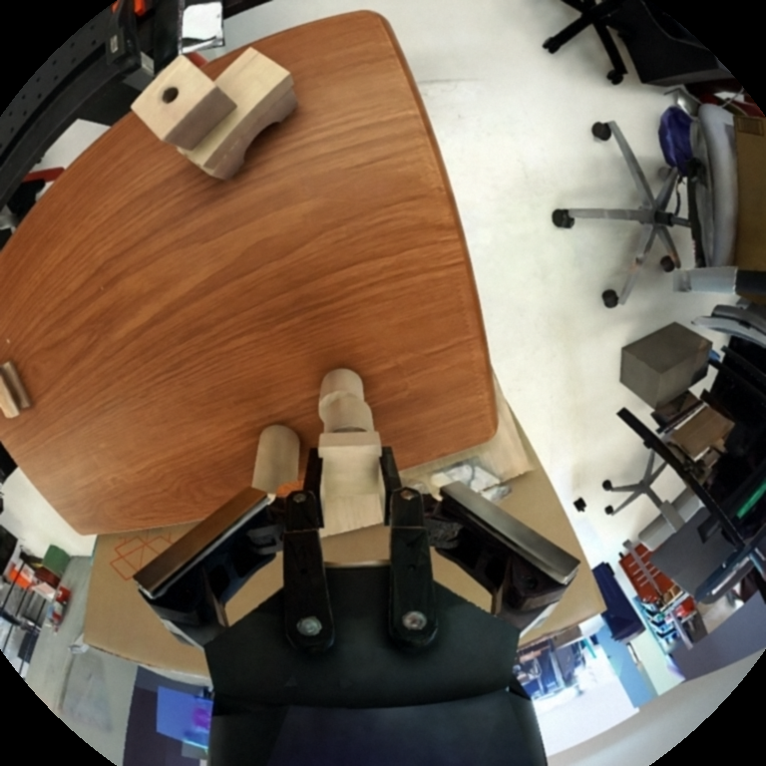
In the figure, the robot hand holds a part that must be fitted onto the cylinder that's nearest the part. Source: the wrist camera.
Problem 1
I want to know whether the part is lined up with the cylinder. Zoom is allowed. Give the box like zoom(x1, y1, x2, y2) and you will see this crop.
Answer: zoom(300, 410, 400, 510)
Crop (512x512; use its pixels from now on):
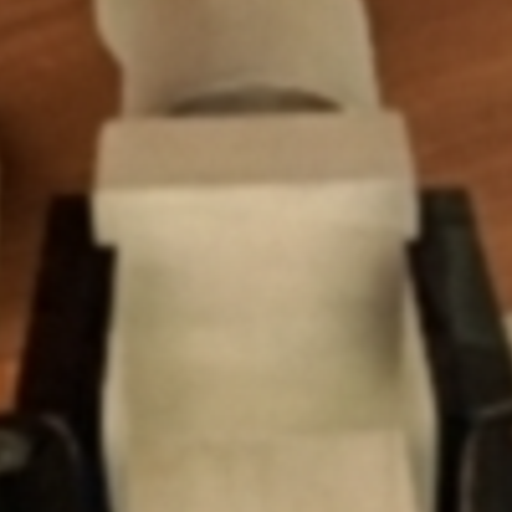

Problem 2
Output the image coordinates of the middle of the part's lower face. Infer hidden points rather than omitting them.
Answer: [258, 239]

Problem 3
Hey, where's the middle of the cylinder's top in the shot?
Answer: [255, 192]

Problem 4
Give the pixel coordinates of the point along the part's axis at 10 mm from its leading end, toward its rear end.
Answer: [260, 292]

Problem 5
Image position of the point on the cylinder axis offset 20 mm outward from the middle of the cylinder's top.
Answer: [260, 325]

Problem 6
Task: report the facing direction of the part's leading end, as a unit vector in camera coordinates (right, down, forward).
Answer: [-0.11, -0.31, 0.94]

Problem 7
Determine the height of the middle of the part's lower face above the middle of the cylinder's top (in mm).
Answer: 7.5 mm

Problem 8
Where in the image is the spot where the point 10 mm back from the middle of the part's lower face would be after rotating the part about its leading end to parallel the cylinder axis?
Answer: [261, 306]

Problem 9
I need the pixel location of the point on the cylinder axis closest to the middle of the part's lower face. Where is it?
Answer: [257, 239]

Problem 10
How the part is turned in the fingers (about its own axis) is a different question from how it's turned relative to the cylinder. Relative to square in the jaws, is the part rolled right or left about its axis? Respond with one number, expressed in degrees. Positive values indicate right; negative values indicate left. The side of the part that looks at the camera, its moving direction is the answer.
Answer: -1.5

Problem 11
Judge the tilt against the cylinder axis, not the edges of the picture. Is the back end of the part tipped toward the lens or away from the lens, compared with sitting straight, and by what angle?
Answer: Toward the lens, 10.2°

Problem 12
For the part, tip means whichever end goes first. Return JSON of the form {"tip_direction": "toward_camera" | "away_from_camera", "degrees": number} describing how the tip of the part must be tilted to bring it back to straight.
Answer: {"tip_direction": "toward_camera", "degrees": 10.2}

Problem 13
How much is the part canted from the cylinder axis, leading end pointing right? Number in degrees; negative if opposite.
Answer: +0.3
